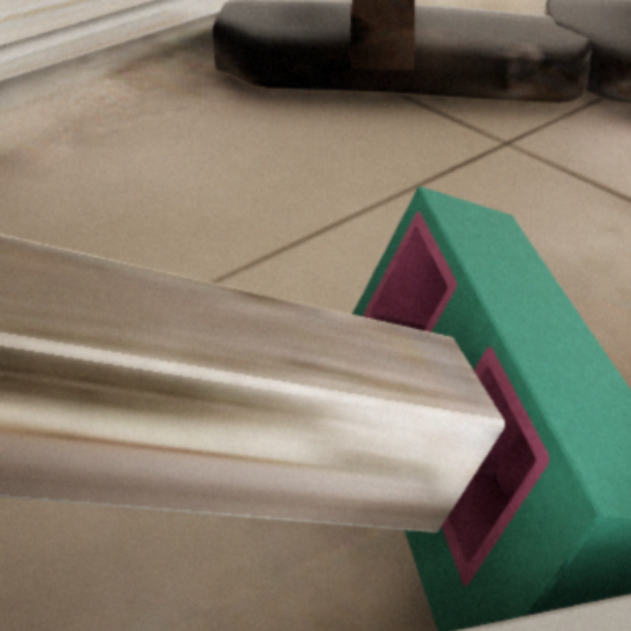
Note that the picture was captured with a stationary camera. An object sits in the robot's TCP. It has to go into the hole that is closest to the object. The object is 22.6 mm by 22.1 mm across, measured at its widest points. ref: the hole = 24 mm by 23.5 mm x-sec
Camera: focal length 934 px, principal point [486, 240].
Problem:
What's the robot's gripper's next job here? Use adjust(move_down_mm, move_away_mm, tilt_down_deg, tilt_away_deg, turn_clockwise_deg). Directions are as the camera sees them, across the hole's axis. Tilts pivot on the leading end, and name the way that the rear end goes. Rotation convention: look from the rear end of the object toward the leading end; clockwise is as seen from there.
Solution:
adjust(3.9, 5.5, 0, 4, 2)

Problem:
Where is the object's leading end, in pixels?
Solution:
[443, 431]

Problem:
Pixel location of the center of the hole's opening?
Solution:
[477, 461]

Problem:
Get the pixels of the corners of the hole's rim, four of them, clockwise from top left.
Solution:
[487, 364], [537, 460], [467, 566], [427, 463]

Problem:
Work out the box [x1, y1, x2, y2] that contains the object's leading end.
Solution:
[390, 335, 506, 535]

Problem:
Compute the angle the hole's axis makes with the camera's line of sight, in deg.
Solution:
57.2 deg

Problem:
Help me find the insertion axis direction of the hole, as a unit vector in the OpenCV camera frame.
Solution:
[0.83, 0.24, 0.51]

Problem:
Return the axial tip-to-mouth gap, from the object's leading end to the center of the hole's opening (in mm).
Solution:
11 mm

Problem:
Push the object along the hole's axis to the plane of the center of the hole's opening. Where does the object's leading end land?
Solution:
[499, 440]

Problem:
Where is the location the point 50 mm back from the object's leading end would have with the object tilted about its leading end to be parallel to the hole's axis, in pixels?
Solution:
[123, 379]

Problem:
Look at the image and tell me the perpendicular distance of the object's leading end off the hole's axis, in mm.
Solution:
7 mm
